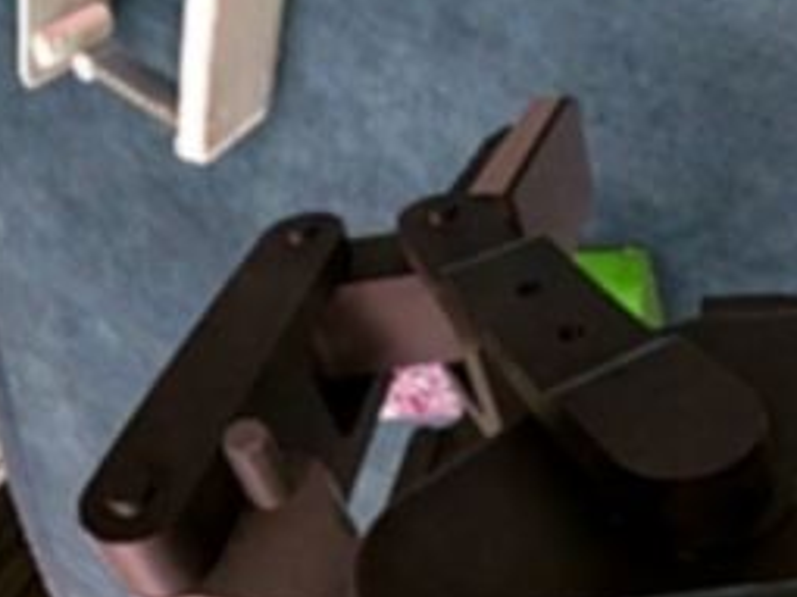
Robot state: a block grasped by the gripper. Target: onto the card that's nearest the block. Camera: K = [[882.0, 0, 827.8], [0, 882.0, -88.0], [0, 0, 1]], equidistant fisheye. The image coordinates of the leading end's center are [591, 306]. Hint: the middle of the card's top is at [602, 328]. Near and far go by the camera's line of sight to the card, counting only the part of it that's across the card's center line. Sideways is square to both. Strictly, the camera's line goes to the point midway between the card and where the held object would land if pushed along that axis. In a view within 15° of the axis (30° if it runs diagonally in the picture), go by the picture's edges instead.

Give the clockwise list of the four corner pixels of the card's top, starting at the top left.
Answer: [521, 250], [648, 249], [678, 397], [562, 396]
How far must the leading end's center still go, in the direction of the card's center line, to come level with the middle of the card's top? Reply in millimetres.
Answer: 10.0 mm
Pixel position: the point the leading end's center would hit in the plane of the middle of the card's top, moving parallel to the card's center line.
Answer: [595, 293]
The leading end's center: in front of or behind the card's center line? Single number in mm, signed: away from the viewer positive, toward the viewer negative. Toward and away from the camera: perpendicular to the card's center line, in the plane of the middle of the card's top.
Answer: -19.1
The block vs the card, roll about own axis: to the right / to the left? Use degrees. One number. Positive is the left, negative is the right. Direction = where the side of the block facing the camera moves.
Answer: 1
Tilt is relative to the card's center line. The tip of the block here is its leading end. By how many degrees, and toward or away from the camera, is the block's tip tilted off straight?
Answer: 5 degrees, toward the camera.
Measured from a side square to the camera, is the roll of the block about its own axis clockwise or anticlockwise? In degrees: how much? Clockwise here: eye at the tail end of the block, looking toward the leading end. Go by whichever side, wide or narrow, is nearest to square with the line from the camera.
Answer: Anticlockwise, 21°
